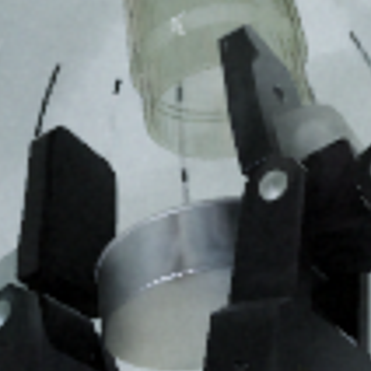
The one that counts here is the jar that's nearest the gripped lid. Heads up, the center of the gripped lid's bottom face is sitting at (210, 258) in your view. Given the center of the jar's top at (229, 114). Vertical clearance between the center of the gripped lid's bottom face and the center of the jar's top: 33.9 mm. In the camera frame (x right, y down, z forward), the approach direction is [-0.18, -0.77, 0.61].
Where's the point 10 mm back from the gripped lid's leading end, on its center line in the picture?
(217, 305)

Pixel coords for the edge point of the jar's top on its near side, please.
(222, 61)

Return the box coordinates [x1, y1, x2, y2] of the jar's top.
[144, 60, 312, 160]

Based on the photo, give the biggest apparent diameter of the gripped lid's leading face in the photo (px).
226

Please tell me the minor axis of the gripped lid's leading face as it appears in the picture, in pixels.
110

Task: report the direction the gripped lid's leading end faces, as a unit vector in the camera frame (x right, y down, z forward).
[-0.20, -0.72, 0.66]

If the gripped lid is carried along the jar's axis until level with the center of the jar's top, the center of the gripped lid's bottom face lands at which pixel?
(190, 120)

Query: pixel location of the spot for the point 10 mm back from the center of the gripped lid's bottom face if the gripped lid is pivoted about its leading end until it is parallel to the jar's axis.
(217, 307)

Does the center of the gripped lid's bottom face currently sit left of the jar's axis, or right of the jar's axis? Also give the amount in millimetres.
9 mm left

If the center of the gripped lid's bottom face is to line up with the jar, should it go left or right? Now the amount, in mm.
9 mm right
